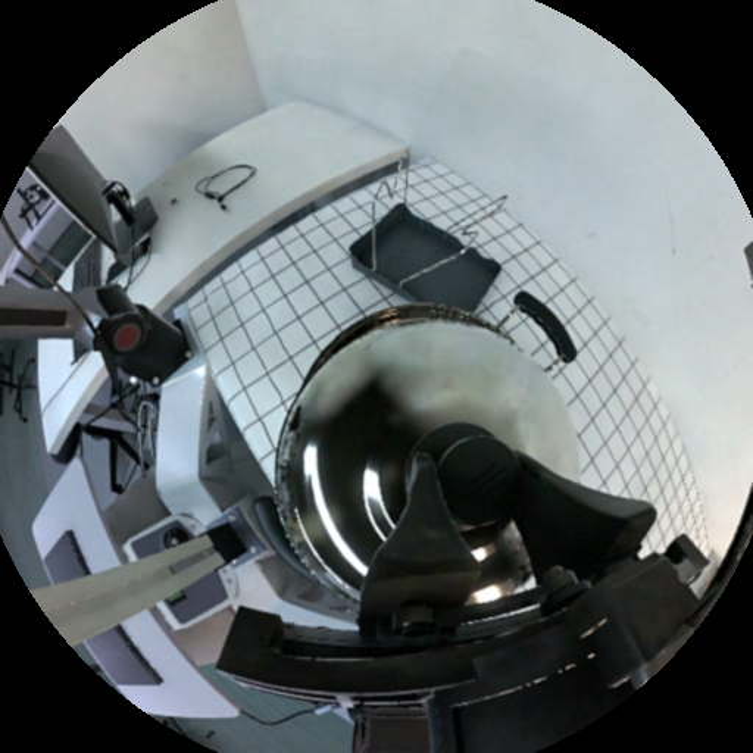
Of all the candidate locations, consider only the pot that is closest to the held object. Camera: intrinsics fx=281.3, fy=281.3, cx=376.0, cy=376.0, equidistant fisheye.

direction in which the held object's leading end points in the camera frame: [-0.01, 0.28, 0.96]
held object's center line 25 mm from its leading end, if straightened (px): (448, 477)
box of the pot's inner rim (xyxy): [295, 306, 549, 562]
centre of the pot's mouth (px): (431, 430)
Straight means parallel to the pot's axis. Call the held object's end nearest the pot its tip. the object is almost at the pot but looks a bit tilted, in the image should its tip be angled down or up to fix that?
its tip should be angled up.
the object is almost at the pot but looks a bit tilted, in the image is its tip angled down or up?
its tip is angled down.
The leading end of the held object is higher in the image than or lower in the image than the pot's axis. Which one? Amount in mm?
lower, 31 mm
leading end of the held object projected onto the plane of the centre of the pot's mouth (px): (429, 469)
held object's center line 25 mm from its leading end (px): (449, 476)
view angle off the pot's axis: 11 degrees
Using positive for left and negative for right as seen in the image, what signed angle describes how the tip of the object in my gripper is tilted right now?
2°
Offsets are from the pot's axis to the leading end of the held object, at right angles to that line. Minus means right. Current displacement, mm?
2 mm
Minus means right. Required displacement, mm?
-2 mm
